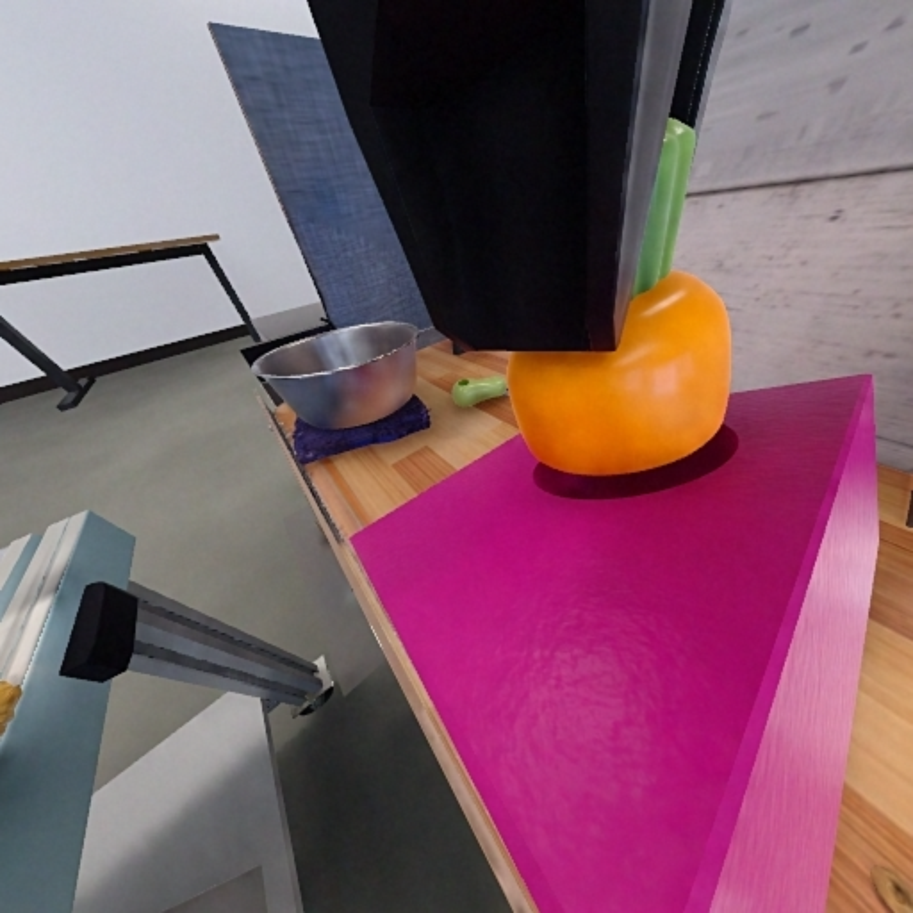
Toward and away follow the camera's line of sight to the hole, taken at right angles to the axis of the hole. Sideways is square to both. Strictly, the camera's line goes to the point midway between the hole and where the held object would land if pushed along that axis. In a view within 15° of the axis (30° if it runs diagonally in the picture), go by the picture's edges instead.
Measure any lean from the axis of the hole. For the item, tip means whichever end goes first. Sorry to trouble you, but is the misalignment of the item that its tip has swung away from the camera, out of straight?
Yes
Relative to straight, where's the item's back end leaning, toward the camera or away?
It's leaning toward the camera.
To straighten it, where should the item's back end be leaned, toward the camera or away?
It should be leaned away from the camera.
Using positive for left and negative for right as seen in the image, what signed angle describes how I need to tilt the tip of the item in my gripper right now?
-4°
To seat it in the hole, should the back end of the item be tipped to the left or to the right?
left
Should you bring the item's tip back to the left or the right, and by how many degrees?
The right, 4°
